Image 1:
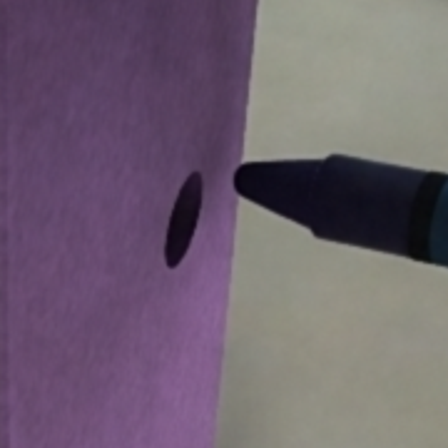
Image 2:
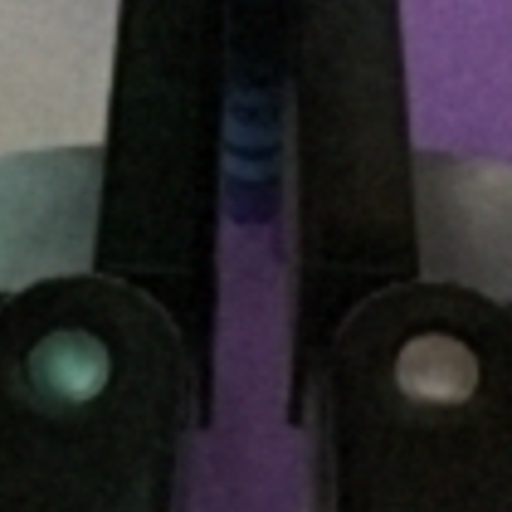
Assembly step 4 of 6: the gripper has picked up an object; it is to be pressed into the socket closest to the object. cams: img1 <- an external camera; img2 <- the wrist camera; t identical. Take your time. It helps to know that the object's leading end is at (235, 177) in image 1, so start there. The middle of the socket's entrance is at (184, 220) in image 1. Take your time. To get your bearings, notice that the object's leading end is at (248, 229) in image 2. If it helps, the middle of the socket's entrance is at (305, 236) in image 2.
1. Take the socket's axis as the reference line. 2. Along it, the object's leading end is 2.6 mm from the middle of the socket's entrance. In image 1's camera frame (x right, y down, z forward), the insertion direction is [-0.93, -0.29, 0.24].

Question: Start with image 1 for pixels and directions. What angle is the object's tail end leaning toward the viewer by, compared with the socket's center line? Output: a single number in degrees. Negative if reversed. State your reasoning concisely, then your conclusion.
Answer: Leading end at (235, 177)
10 mm back along its center line: (335, 197)
If it were straight, that would be at (339, 205)
The difference has a component of 3.7 px toward the viewer
At about 2.15 px/mm, that's 3.7 / 2.15 = 1.7 mm
Its tail end leans asin(1.7 / 10) = 10° that way, so its leading end points away from the viewer
Answer: 10
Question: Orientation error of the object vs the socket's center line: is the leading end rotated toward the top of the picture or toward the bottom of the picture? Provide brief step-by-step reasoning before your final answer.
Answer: Leading end at (235, 177)
10 mm back along its center line: (335, 197)
If it were straight, that would be at (339, 205)
The difference has a component of 6.4 px toward the top of the picture
At about 11.26 px/mm, that's 6.4 / 11.26 = 0.6 mm
Its tail end leans asin(0.6 / 10) = 3° that way, so its leading end points toward the bottom of the picture
Answer: down
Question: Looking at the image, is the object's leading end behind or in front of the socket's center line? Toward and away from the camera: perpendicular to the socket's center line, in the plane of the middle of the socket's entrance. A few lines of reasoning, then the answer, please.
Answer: Image 1: leading end at (235, 177), socket at (184, 220)
Image 2: leading end at (248, 229), socket at (305, 236)
Let g be the gap along the axis, d the offset away from image 1's camera, and s the offset downward in image 1
s ≈ -4.9 mm
In image 1 it looks 3.5 mm out along the axis: 0.96 g + 0.27 d = 3.5
In image 2 it looks -6.2 mm across the axis (right is positive): -0.66 d + 0.75 s = -6.2
Solving: g = 2.6 mm, d = 3.8 mm
Answer: behind
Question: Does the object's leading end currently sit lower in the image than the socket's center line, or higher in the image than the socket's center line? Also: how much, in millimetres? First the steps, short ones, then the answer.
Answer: Leading end at (235, 177), socket at (184, 220)
Gap along the axis ≈ 2.6 mm
Pushed straight in, it lands at (209, 170)
Its miss has a component of 54.7 px toward the top of the picture
Scale that way ≈ 11.07 px/mm
Offset = 54.7 / 11.07 = 4.9 mm
Answer: higher, 4.9 mm
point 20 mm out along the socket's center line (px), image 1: (396, 279)
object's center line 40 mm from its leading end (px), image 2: (257, 34)
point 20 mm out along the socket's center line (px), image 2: (300, 126)
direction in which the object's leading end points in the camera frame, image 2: [0.01, 0.51, 0.86]
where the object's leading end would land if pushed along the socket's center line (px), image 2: (249, 242)
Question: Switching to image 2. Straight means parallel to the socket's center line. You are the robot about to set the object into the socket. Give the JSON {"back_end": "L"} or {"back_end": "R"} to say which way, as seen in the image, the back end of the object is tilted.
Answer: {"back_end": "R"}
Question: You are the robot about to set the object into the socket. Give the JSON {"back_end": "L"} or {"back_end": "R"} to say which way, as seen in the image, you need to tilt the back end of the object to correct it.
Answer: {"back_end": "L"}
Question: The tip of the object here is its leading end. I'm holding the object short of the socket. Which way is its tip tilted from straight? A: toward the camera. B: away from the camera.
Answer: B
